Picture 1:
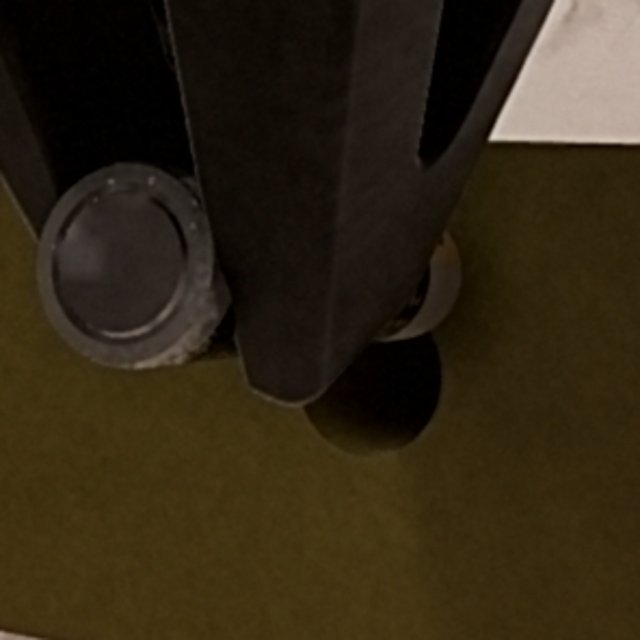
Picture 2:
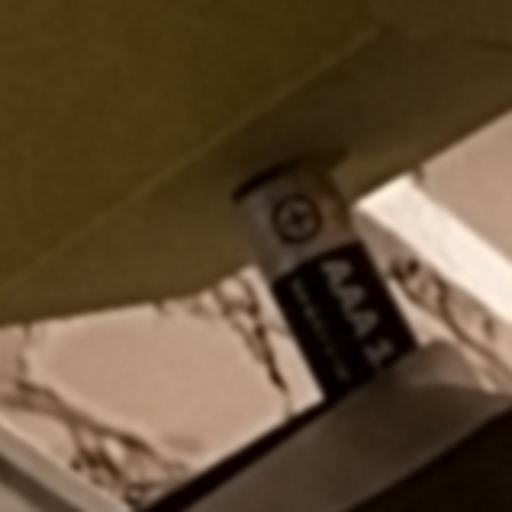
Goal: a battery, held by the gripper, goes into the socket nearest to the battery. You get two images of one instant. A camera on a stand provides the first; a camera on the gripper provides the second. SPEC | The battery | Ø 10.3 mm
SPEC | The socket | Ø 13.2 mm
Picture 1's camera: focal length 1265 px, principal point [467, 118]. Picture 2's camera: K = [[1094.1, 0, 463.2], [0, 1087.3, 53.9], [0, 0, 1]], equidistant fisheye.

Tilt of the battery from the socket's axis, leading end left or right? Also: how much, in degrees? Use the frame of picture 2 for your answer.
left, 4°
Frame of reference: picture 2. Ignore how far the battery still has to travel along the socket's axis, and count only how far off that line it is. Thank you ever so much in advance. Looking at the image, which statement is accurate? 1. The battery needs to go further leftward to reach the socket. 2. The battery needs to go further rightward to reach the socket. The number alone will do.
2
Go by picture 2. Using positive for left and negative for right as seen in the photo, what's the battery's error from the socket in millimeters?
+1.7 mm
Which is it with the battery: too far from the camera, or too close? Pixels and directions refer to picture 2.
Too close to the camera, 9.2 mm.
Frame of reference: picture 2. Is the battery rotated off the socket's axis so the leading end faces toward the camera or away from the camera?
away
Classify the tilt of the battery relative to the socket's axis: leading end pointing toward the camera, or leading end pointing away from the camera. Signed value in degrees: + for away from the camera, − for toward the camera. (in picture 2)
3
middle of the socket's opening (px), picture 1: [367, 374]
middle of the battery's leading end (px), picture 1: [405, 273]
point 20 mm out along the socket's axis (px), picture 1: [240, 394]
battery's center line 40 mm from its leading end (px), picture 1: [145, 264]
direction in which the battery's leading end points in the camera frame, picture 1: [0.28, 0.13, 0.95]
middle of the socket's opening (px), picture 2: [290, 176]
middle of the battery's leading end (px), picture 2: [275, 183]
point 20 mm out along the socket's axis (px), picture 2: [369, 353]
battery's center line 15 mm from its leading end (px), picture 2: [347, 323]
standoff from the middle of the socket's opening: 2.4 mm
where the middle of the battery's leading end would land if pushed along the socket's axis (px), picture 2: [265, 160]
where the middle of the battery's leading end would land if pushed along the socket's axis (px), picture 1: [417, 274]
